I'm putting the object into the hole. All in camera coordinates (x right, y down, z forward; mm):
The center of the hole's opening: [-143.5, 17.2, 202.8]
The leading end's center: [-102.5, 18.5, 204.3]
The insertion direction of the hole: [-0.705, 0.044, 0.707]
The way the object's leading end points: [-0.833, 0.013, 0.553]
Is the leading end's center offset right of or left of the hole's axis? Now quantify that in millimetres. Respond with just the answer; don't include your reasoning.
Right, 30.2 mm
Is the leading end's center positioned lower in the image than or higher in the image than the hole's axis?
Lower
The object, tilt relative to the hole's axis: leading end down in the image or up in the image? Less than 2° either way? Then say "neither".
neither
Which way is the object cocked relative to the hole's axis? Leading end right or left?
Left
